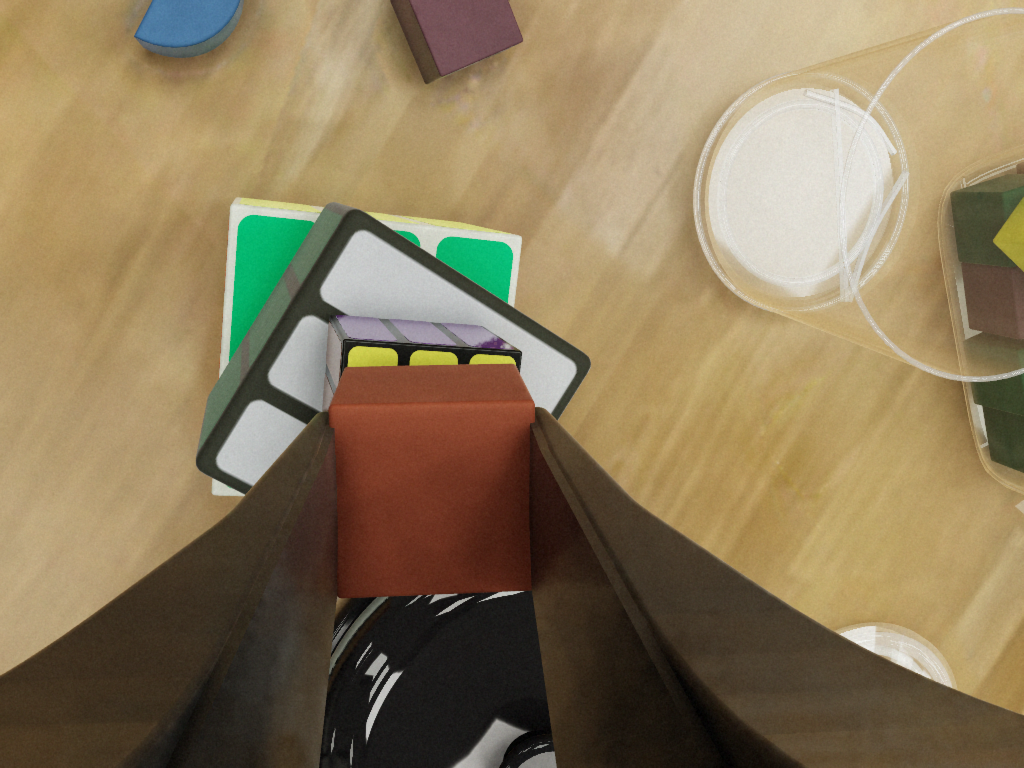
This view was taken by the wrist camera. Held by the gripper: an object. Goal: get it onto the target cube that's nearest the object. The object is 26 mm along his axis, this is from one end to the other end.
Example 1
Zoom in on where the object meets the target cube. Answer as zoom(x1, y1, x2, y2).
zoom(240, 280, 560, 600)
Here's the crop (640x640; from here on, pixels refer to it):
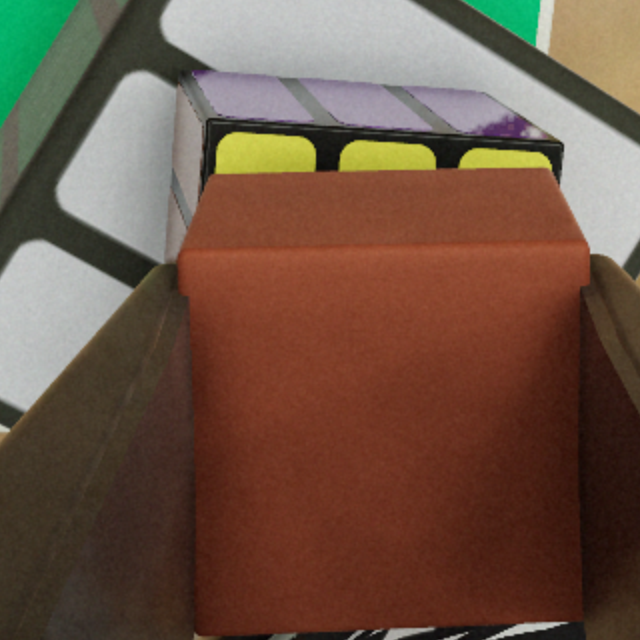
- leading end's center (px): (384, 334)
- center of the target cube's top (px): (374, 307)
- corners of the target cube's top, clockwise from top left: (205, 116), (567, 141), (529, 483), (178, 476)
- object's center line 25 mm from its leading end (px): (389, 440)
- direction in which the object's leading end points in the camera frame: [-0.09, -0.21, 0.97]
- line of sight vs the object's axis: 16°
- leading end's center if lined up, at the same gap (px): (390, 330)
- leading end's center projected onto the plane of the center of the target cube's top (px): (369, 311)
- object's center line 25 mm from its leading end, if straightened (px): (453, 437)
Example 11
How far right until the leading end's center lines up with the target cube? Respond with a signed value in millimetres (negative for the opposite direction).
0
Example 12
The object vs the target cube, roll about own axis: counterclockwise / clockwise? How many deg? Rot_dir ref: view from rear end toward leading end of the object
counterclockwise, 7°
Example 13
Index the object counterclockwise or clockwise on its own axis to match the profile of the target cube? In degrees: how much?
clockwise, 7°
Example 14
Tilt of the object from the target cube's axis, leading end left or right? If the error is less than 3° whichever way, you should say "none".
right
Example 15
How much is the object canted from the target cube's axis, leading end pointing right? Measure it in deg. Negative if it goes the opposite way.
9
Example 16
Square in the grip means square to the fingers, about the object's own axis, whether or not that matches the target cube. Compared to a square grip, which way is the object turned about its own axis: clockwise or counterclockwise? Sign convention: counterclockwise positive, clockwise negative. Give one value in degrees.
0
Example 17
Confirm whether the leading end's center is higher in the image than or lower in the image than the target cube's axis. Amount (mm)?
0 mm
